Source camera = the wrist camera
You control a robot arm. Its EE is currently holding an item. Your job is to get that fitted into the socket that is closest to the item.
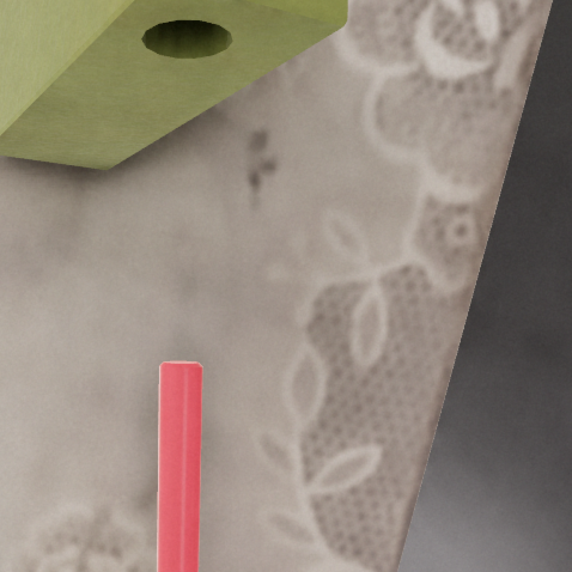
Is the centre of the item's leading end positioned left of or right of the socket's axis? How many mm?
0.2 mm left

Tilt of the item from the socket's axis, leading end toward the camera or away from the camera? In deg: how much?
6° toward

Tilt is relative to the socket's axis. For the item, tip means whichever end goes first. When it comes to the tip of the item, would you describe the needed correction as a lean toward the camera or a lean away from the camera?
Away

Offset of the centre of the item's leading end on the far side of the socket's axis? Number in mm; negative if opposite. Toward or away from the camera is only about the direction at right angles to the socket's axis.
3.4

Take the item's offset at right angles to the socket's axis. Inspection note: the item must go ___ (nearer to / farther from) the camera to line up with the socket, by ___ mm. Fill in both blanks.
Nearer to, 3.4 mm
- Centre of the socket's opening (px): (187, 40)
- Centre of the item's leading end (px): (181, 362)
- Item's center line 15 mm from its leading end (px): (179, 492)
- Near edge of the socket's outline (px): (187, 19)
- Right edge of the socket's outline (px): (233, 40)
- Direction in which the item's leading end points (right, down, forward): [0.01, -0.99, -0.17]
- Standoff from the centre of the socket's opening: 33.6 mm
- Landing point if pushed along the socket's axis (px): (184, 53)
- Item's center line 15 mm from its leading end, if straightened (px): (179, 495)
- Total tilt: 6°
